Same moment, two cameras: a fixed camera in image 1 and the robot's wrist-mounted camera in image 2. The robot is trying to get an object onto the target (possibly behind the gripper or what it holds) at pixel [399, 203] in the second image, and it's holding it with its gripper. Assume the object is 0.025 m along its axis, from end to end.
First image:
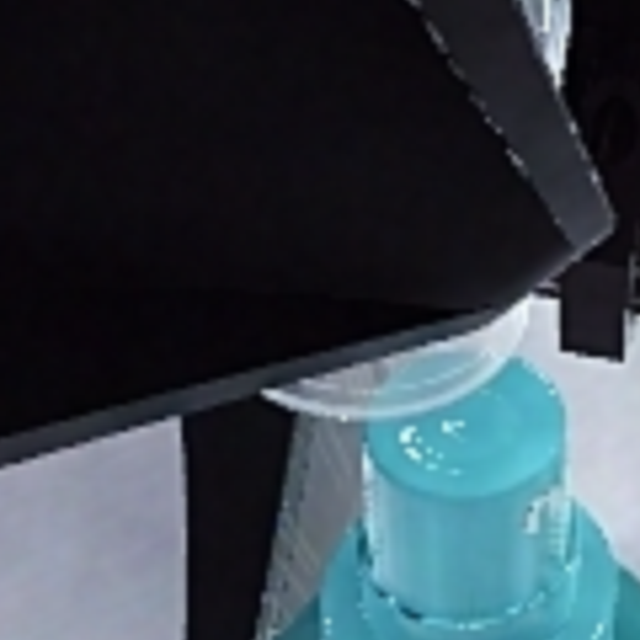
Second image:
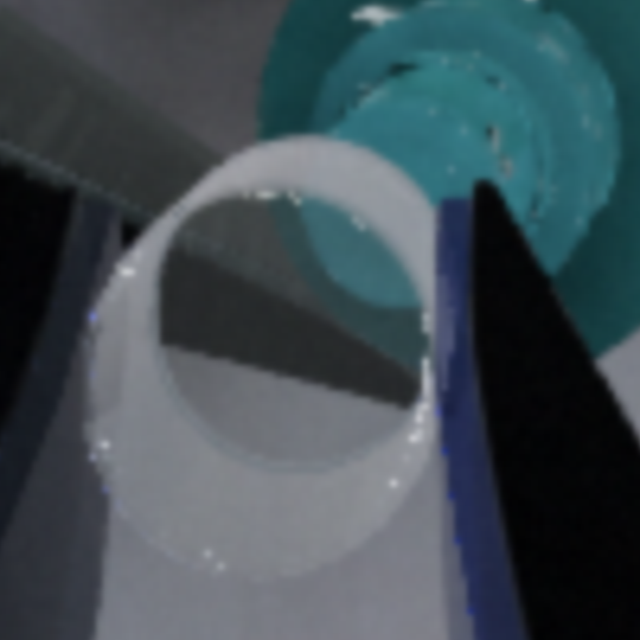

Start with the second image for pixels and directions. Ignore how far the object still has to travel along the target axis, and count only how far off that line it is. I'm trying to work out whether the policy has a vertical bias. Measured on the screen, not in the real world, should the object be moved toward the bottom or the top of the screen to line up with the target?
Top
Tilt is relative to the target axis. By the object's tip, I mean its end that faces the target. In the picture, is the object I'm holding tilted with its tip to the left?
Yes
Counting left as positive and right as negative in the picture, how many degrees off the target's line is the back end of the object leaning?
-9°
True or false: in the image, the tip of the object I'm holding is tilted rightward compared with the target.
False
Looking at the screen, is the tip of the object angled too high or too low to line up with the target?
Too low
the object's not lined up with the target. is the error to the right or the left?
to the left
